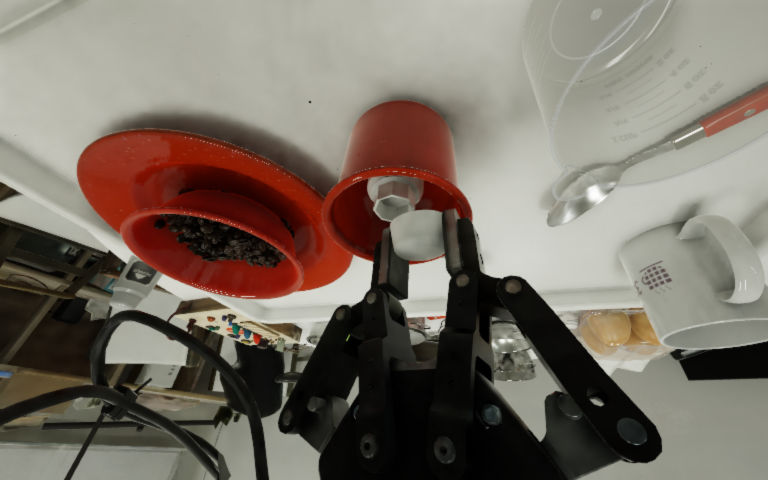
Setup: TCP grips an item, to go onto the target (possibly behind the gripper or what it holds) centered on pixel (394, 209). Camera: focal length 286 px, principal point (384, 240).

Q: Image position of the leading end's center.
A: (419, 224)
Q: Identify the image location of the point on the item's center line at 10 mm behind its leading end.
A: (420, 241)
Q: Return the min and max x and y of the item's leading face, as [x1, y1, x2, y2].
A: [389, 209, 448, 236]
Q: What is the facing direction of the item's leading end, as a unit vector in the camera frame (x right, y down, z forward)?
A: [-0.06, -0.91, 0.40]
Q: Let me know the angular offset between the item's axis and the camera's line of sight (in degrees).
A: 64°
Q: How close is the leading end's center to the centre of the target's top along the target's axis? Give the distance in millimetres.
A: 20.9 mm
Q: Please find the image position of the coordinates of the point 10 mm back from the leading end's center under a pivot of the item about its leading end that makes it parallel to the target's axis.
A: (418, 239)
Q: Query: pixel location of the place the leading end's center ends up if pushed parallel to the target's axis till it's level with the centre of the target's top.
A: (419, 196)
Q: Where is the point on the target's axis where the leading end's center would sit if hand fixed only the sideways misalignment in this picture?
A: (392, 236)
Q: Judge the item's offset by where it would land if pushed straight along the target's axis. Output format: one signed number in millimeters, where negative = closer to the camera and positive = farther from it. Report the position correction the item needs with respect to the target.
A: 12.0
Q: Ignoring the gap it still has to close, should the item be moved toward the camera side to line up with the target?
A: No
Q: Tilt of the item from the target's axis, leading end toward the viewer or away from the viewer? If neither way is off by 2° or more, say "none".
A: Toward
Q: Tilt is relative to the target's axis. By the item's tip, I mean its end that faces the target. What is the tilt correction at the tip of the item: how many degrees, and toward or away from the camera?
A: 12° away from the camera
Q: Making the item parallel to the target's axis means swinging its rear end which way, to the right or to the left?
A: Left
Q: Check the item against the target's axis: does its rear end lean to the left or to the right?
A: Right
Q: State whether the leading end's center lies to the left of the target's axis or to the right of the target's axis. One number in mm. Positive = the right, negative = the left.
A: 14.8
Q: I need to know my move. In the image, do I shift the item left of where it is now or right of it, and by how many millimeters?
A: Left of it, 14.8 mm
